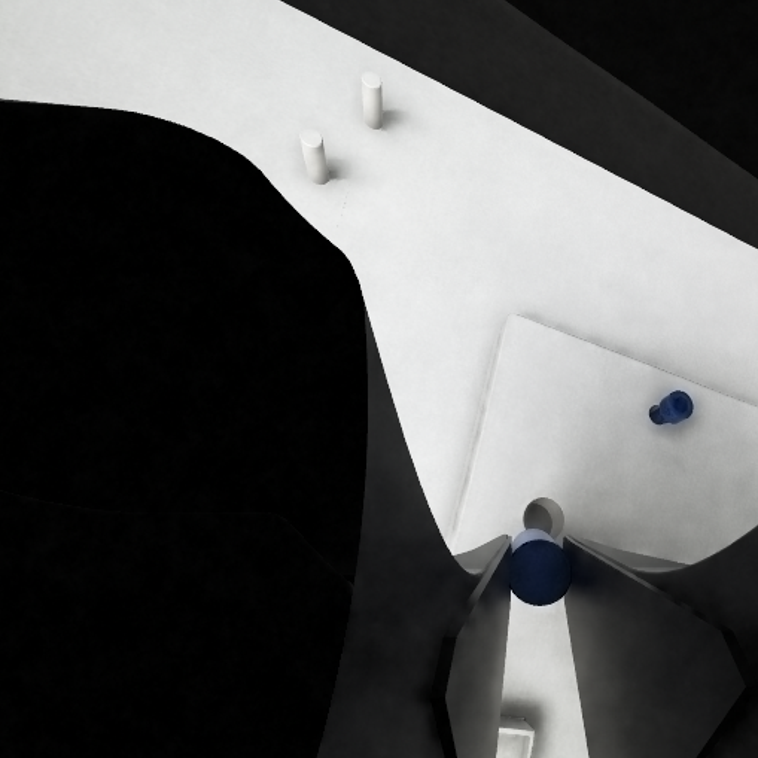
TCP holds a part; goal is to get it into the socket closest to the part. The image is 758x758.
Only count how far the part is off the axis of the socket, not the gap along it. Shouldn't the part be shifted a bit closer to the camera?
No

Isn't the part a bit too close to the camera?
Yes

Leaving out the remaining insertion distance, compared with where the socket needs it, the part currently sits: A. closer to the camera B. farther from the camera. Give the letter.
A

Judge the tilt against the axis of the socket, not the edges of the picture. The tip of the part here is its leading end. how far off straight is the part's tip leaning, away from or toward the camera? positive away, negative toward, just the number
+17°

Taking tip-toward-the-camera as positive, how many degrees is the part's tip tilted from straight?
-17 degrees

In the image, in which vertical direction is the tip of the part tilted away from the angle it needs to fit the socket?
Up

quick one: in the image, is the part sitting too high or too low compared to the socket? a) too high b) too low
b

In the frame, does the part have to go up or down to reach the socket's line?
It has to go up in the frame.
